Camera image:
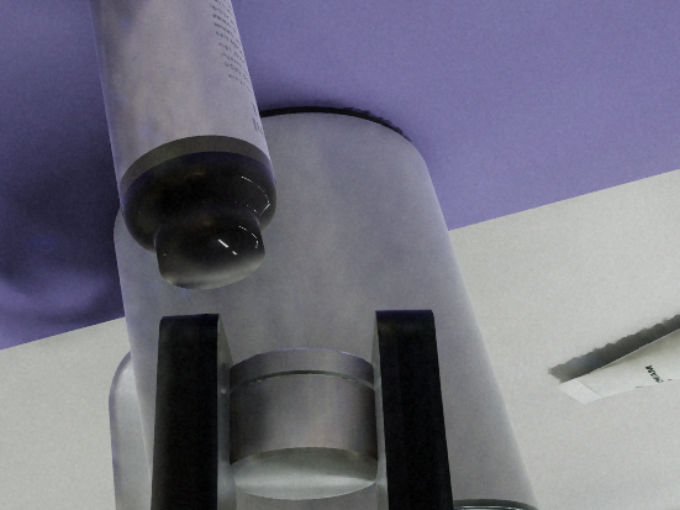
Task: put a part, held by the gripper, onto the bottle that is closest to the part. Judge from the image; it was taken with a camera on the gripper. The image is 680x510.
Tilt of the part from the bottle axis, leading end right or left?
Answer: Right

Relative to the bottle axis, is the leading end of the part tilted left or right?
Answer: Right

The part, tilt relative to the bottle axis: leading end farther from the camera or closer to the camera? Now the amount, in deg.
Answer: 0°

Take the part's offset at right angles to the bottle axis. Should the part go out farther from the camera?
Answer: Yes

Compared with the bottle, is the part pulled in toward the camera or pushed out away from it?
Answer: Pulled in

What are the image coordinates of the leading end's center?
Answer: (300, 381)

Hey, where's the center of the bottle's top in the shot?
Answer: (212, 261)

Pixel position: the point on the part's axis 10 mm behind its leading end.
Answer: (303, 451)

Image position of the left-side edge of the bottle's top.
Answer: (159, 272)

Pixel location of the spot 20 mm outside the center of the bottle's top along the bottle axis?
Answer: (236, 380)

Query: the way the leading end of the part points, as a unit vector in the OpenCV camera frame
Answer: [-0.03, -0.89, 0.46]

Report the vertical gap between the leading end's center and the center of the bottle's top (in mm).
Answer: 24.1 mm

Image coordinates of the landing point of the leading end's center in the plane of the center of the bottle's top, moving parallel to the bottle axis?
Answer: (266, 234)
